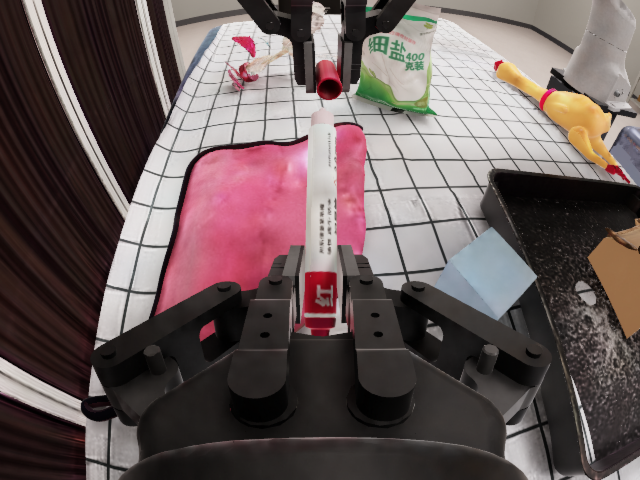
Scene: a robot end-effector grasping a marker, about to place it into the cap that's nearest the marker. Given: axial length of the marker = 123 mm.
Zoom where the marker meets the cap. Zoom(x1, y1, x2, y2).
zoom(230, 60, 360, 190)
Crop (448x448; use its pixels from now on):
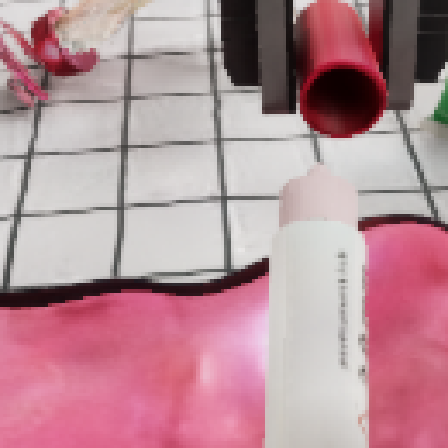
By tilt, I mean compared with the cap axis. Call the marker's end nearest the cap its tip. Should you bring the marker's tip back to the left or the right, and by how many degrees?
The left, 7.7°
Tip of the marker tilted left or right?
Right
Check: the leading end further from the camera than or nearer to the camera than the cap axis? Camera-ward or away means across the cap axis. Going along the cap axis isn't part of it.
nearer
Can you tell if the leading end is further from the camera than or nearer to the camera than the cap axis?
nearer
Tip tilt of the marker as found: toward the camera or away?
As found, the tip is tilted 24.3° toward the camera.
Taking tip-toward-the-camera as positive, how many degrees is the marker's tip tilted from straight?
24.3 degrees
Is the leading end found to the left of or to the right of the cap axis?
left
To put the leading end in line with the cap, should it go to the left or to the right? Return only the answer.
right
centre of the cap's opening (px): [342, 101]
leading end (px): [318, 165]
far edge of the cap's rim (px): [348, 133]
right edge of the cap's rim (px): [380, 95]
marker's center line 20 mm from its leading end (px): [317, 268]
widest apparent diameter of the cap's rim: 76 px
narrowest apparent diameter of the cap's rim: 65 px
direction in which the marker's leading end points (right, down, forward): [0.01, -0.98, 0.22]
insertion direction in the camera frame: [-0.06, -0.79, 0.61]
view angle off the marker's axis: 54.4°
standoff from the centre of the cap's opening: 25.1 mm
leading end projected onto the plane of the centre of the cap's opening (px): [309, 100]
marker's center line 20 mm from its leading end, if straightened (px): [328, 229]
